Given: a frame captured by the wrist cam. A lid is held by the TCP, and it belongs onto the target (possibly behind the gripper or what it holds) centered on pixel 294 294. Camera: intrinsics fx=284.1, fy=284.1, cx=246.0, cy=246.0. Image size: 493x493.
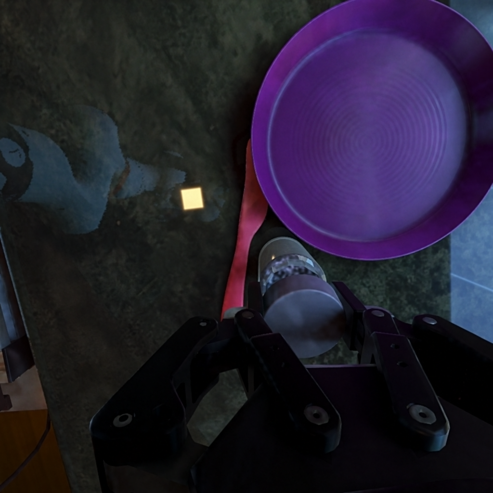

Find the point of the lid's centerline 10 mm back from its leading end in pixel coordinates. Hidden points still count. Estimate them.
(301, 320)

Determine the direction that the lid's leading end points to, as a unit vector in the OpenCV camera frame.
[-0.01, -0.40, 0.92]

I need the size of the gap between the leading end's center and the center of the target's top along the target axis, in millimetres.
7.7

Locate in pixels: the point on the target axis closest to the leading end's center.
(296, 299)

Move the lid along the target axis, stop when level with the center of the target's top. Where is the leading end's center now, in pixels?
(296, 303)

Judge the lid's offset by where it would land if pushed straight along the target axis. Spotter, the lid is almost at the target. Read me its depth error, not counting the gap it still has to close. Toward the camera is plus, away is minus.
-5.3 mm

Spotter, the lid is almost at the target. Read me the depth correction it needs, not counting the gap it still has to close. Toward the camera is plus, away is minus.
+5.3 mm

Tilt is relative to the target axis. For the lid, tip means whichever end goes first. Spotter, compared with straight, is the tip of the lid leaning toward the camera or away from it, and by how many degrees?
Toward the camera, 14.0°

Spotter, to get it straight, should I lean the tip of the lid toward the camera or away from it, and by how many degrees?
Away from the camera, 14.0°

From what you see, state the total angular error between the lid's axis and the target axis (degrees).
14.1
